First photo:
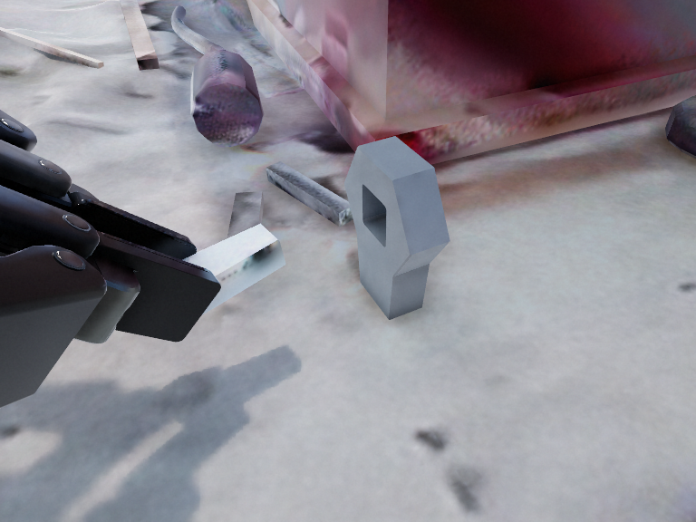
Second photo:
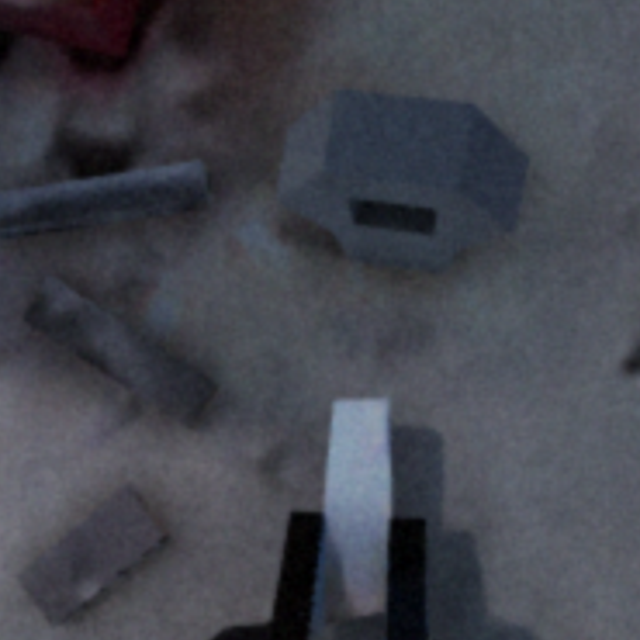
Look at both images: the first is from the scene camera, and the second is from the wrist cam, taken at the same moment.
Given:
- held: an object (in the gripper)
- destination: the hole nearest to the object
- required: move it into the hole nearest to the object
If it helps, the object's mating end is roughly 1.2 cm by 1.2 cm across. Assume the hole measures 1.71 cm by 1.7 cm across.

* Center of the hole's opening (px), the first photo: (373, 215)
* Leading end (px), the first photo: (274, 243)
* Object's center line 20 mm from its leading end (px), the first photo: (217, 273)
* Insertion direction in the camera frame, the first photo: [0.90, -0.31, 0.32]
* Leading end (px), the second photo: (362, 396)
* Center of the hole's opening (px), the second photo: (393, 217)
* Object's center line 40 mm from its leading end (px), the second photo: (355, 596)
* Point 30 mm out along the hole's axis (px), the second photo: (366, 367)
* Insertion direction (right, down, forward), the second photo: [0.17, -0.98, -0.02]
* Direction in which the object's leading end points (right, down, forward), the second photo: [0.03, -0.99, -0.12]
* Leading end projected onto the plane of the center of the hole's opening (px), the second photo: (394, 214)
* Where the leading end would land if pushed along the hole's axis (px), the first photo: (374, 211)
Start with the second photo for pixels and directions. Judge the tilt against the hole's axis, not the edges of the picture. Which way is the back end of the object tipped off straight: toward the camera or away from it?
The back end is tipped away from the camera.
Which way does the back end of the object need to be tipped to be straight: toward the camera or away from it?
The back end needs to be tipped toward the camera.
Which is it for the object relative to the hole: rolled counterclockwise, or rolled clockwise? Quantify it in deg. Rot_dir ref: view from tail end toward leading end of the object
Clockwise, 3 degrees
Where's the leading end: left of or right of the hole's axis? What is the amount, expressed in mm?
0 mm
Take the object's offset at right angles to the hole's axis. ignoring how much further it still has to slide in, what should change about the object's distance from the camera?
make it farther
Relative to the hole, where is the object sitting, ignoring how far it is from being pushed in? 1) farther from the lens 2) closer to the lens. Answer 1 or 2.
2
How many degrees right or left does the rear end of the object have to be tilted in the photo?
8° left.
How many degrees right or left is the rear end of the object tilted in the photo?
8° right.
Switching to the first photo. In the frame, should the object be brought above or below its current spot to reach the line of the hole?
Below
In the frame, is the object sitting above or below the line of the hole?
Above
